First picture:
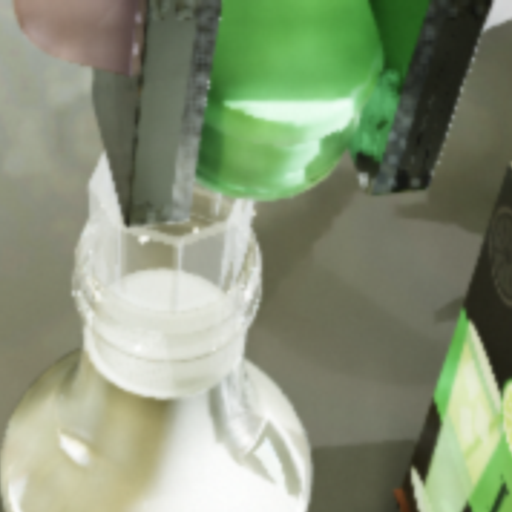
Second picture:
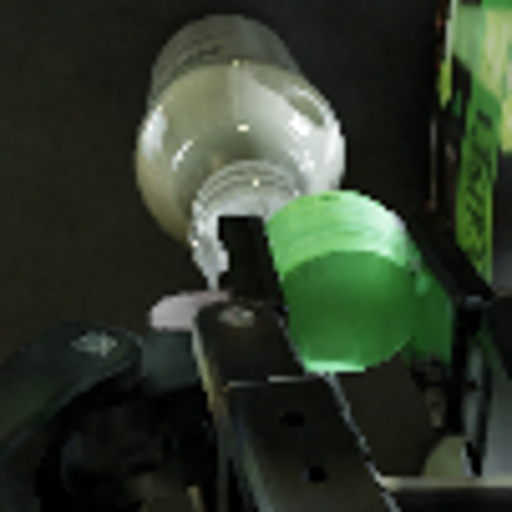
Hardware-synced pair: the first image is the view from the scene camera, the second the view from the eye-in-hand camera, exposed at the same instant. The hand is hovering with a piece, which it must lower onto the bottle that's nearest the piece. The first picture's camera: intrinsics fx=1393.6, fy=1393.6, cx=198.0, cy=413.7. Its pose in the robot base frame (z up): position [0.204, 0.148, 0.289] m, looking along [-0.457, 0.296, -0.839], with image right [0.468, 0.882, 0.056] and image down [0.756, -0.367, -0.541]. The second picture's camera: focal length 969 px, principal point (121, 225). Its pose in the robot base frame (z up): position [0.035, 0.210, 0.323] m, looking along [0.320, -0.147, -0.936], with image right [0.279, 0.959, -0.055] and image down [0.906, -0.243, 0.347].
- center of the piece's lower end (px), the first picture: (249, 111)
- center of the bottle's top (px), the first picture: (173, 181)
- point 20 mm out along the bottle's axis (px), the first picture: (180, 57)
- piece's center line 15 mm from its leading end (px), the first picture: (272, 37)
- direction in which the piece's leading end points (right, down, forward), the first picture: [-0.14, 0.35, 0.93]
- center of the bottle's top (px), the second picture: (260, 269)
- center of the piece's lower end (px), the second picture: (325, 252)
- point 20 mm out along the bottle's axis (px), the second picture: (270, 318)
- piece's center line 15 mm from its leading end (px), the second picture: (340, 305)
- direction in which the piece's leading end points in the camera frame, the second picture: [0.01, -0.54, 0.84]
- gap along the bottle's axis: 4.7 mm
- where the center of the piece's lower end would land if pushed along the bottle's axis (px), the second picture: (321, 242)
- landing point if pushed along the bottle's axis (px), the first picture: (246, 139)
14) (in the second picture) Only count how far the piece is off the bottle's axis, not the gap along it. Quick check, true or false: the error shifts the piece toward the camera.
True
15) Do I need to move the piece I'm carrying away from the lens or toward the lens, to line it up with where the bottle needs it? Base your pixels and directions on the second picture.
I need to move it away from the lens.
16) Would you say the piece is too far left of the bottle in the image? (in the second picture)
No
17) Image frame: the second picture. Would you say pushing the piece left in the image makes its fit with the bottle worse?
No
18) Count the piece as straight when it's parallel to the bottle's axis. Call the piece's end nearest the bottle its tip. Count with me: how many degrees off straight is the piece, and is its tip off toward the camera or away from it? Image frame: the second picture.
13 degrees, toward the camera.
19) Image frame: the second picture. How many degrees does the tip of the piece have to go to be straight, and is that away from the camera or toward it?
13°, away from the camera
